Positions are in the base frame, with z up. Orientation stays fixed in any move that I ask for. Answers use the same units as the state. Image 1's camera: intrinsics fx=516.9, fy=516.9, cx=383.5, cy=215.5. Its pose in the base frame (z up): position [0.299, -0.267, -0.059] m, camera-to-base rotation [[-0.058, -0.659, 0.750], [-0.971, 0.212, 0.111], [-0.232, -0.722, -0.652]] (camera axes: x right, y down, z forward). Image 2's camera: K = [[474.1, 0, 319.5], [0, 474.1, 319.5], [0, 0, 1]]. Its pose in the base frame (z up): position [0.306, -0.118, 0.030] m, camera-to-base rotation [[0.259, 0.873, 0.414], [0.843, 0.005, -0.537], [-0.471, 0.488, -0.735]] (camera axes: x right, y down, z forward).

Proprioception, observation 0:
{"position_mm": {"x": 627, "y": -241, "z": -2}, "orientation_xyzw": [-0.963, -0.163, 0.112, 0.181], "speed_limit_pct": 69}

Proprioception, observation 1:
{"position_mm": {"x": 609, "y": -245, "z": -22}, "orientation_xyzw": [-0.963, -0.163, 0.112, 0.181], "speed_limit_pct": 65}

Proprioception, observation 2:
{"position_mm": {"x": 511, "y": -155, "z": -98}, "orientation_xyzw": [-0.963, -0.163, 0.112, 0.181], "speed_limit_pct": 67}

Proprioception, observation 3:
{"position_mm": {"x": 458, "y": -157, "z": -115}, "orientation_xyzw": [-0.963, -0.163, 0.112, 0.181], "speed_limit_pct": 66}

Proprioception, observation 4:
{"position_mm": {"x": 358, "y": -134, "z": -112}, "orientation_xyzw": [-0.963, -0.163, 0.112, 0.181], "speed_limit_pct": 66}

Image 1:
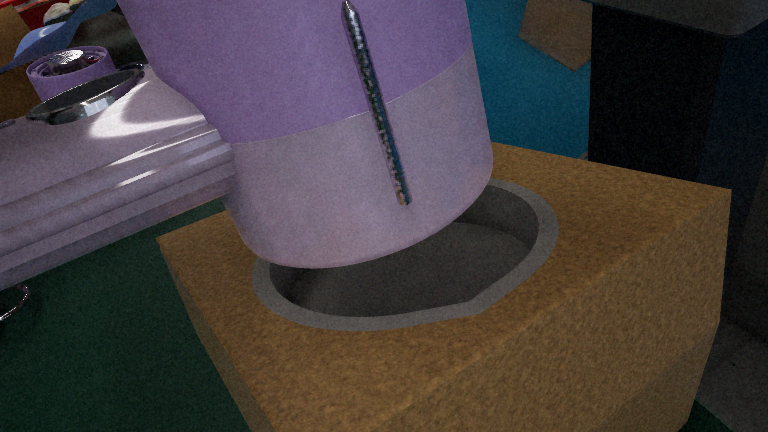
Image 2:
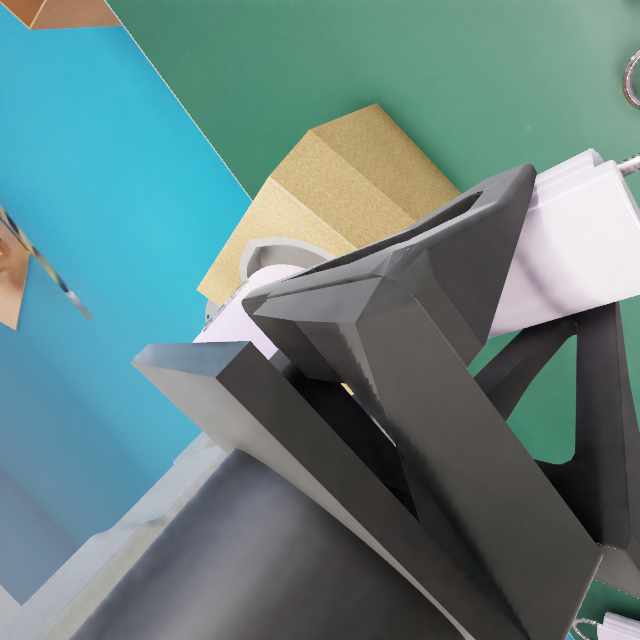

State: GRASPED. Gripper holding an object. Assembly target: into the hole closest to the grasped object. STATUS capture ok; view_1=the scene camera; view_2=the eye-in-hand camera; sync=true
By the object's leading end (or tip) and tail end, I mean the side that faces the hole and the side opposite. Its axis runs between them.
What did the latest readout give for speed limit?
66%
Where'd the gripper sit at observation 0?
{"x": 627, "y": -241, "z": -2}
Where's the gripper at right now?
{"x": 358, "y": -134, "z": -112}
